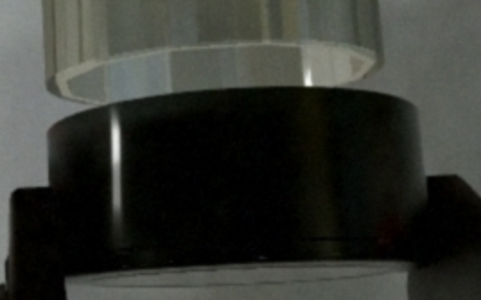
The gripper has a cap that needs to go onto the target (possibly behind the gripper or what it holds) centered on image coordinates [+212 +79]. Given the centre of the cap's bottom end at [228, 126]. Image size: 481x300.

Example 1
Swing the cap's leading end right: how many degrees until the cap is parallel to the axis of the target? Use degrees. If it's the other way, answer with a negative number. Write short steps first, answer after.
Leading end at [228, 126]
20 mm back along its center line: [237, 262]
If it were straight, that would be at [238, 262]
The difference has a component of 1.1 px left
At about 6.96 px/mm, that's 1.1 / 6.96 = 0.2 mm
Its rear end leans asin(0.2 / 20) = 1° that way, so its leading end points right
=> -1
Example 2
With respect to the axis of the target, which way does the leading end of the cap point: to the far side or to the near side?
Far side
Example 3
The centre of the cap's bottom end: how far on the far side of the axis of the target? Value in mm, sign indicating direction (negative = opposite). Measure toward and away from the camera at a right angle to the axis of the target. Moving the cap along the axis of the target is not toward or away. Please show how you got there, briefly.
Leading end at [228, 126], target at [212, 79]
Gap along the axis ≈ 7.7 mm
Pushed straight on, it lands at [225, 75]
Its miss has a component of 2.8 px to the near side
Scale that way ≈ 1.28 px/mm
Offset = 2.8 / 1.28 = 2.2 mm
=> -2.2
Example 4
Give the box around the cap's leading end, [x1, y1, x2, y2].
[46, 85, 419, 156]
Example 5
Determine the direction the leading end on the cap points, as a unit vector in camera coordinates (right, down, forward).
[-0.03, -0.98, 0.21]
